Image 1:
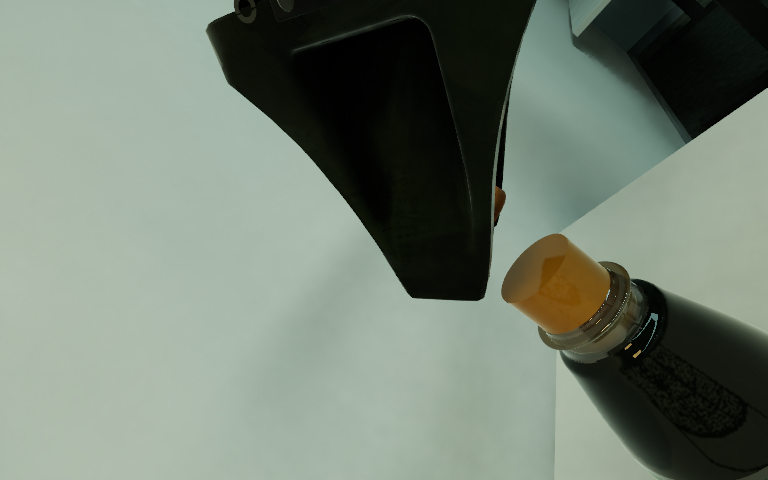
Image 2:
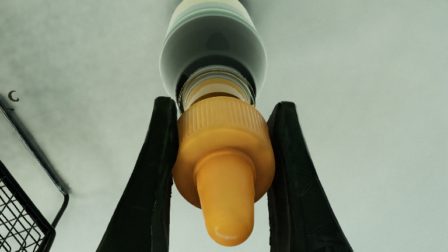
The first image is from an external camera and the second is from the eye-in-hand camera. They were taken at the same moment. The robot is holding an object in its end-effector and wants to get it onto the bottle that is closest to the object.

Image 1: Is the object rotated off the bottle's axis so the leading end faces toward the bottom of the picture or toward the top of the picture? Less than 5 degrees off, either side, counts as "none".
none
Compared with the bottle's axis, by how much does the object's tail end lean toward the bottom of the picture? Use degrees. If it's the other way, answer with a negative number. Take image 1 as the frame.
-2
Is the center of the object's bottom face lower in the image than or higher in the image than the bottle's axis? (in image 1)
lower
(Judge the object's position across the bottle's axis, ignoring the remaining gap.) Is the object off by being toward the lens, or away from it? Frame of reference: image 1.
Away from the lens, 1.8 mm.
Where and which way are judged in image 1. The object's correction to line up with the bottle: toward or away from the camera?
Toward
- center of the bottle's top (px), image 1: [531, 267]
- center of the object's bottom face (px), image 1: [466, 232]
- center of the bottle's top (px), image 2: [218, 123]
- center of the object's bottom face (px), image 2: [220, 140]
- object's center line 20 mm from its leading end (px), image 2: [224, 174]
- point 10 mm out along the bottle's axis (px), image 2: [219, 135]
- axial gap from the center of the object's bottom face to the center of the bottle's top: 21.4 mm
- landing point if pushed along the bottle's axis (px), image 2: [218, 113]
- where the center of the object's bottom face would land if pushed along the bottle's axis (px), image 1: [521, 275]
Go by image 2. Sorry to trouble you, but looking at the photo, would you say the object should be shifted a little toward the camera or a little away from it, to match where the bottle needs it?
away
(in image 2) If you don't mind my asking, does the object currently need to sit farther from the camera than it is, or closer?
farther
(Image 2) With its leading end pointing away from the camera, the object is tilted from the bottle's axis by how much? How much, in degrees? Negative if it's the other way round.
-2
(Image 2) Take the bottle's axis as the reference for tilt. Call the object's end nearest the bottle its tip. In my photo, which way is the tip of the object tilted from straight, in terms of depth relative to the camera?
Toward the camera
